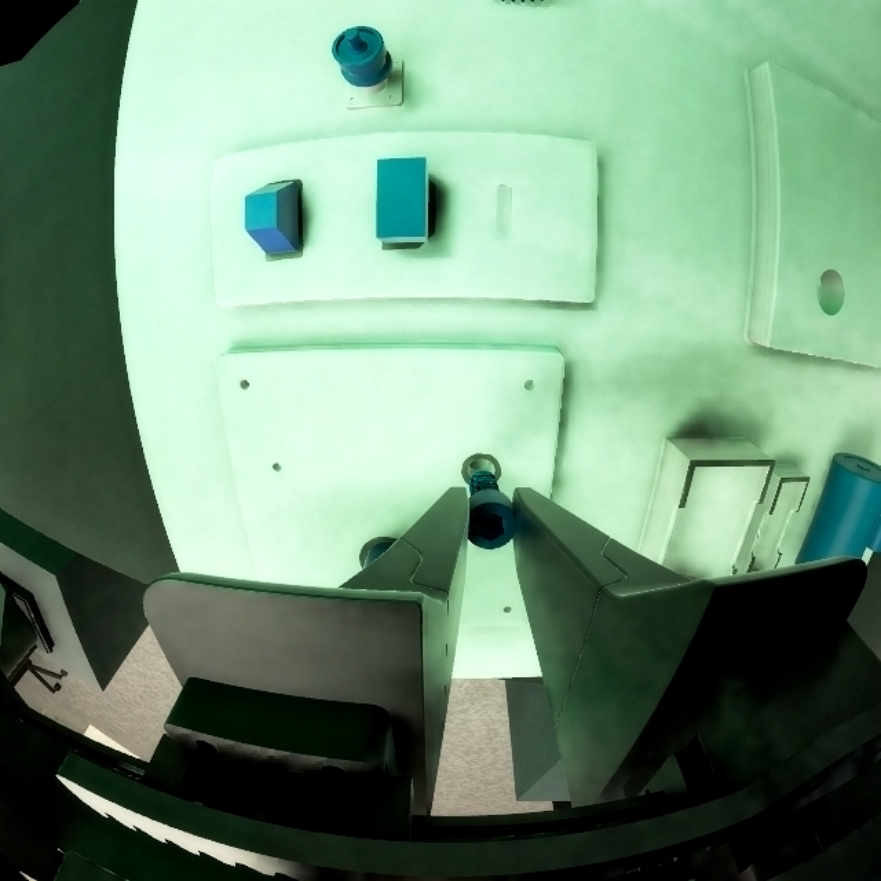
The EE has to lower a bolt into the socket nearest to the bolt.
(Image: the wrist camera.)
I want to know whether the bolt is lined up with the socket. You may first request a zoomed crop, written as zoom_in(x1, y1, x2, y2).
zoom_in(410, 420, 550, 560)
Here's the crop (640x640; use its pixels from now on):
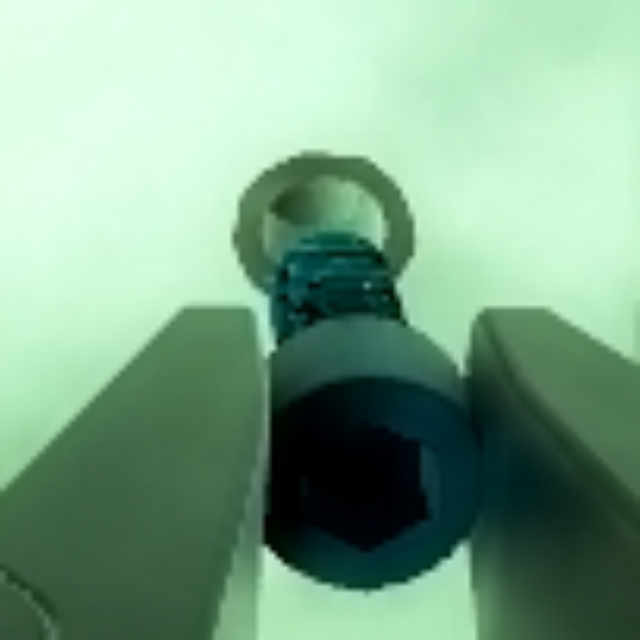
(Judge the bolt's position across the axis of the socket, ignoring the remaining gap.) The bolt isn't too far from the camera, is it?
No, it isn't.
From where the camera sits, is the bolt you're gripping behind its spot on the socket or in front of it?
In front
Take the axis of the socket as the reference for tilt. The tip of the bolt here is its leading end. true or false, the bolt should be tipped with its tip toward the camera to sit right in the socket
true
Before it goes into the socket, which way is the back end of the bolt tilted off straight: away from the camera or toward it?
The back end is tilted 5° toward the camera.
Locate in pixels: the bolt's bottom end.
x=330, y=287
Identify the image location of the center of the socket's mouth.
x=323, y=234
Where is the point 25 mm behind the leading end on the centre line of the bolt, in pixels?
x=358, y=465
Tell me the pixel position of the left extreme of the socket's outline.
x=261, y=242
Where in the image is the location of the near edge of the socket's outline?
x=316, y=177
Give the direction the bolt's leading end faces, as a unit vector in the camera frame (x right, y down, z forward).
[0.03, -0.29, 0.96]
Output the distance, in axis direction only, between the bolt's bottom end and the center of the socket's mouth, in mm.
12.2 mm
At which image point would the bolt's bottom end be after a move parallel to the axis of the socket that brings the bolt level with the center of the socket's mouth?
x=319, y=207
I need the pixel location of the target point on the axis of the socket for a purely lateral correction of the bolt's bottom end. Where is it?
x=334, y=316
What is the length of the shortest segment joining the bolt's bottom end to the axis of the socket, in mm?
2.2 mm
